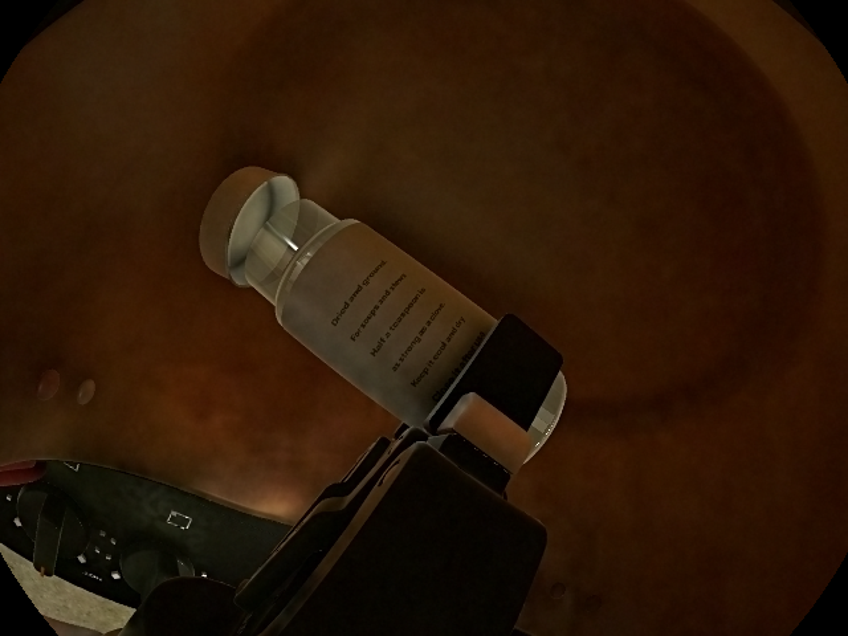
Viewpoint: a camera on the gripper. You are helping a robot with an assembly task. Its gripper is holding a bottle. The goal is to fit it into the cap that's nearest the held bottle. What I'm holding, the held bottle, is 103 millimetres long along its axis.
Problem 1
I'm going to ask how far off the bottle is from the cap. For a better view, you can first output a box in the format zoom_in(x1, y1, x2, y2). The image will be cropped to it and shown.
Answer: zoom_in(120, 100, 590, 570)
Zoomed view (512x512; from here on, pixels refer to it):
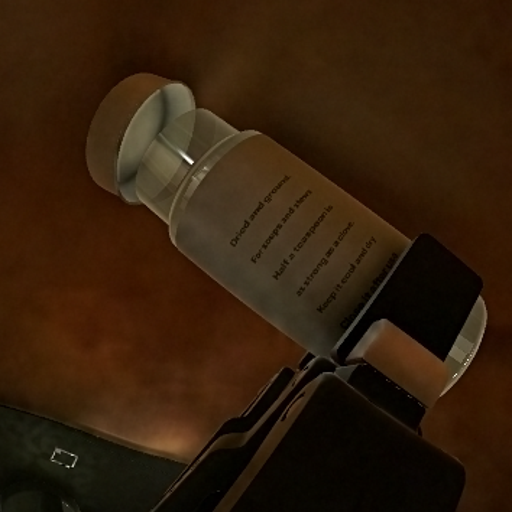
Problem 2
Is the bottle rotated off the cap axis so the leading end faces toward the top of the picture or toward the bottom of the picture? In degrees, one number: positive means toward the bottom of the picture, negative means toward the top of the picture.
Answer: -12.0
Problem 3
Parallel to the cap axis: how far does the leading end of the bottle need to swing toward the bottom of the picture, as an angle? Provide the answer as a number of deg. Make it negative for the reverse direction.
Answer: 12.0
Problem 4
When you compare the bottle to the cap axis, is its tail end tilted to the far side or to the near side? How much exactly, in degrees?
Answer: 2.1° to the near side
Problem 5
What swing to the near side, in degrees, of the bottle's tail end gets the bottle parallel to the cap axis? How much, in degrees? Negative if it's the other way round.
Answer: -2.1
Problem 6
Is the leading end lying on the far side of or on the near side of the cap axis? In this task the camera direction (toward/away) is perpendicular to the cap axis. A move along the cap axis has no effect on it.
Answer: far side
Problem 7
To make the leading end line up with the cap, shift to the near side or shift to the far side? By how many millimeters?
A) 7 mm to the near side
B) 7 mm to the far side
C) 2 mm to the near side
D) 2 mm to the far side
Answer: A
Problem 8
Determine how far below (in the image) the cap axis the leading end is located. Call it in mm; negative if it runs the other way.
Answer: 1
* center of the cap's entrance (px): [158, 144]
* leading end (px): [177, 157]
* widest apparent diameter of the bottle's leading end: 113 px
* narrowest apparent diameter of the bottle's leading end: 52 px
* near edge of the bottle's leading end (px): [149, 145]
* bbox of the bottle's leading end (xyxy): [135, 108, 215, 203]
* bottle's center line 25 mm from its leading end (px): [235, 202]
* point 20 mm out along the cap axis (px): [212, 168]
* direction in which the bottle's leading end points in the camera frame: [-0.80, -0.60, 0.03]
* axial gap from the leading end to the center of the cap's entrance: 5 mm
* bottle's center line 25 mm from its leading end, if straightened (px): [245, 187]
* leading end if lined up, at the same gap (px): [170, 149]
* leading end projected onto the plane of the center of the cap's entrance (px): [166, 152]
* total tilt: 12.2°
